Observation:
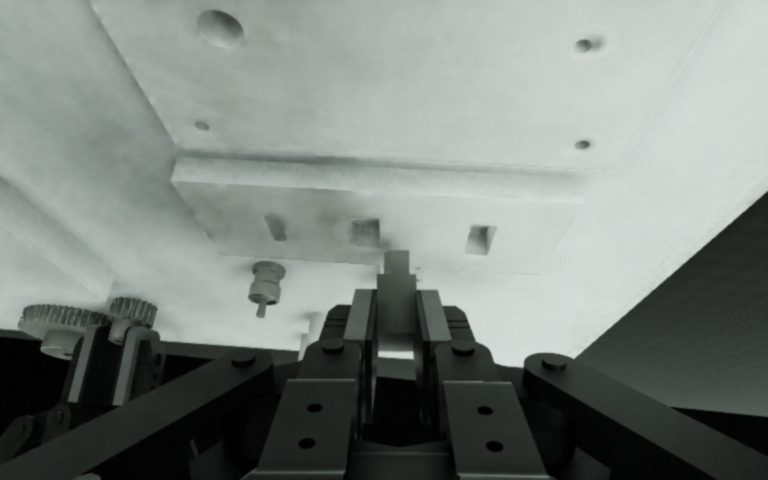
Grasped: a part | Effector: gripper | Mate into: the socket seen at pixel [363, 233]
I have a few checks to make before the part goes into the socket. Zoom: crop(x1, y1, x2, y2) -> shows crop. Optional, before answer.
crop(300, 180, 500, 380)
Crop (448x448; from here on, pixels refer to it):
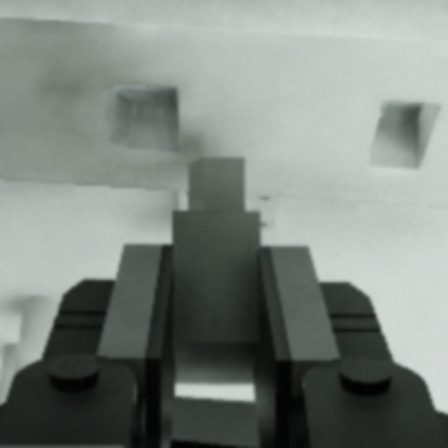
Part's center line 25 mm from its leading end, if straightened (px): (203, 351)

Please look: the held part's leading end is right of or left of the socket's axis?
Right
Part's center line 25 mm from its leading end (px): (215, 352)

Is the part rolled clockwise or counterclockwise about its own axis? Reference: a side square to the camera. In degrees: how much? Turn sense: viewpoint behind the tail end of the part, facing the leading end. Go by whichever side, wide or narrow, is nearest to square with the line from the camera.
0°
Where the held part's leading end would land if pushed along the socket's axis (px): (219, 138)
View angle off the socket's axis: 63°
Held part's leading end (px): (216, 181)
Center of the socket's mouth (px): (142, 120)

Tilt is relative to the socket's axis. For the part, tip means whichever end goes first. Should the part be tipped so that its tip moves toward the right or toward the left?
Its tip should move toward the right.

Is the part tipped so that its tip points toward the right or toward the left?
Its tip points toward the left.
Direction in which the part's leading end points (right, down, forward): [0.02, -0.90, 0.44]

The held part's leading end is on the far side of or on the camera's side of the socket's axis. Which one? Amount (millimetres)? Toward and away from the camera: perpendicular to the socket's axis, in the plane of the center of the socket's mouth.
Far side, 3.5 mm

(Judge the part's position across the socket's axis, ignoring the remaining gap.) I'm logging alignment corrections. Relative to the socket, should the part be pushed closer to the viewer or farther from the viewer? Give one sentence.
It should be pushed closer to the viewer.
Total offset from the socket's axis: 12.0 mm
